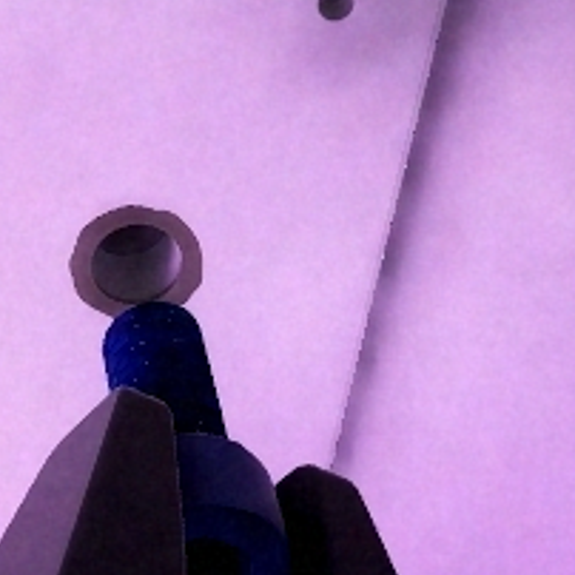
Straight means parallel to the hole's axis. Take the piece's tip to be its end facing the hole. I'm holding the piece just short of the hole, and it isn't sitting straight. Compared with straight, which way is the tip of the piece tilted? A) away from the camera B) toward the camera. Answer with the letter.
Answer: B

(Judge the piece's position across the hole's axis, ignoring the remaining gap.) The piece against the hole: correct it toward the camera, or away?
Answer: away

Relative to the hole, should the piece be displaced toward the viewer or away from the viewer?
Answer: Away from the viewer

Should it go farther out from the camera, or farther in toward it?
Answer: Farther out from the camera, 9.3 mm.
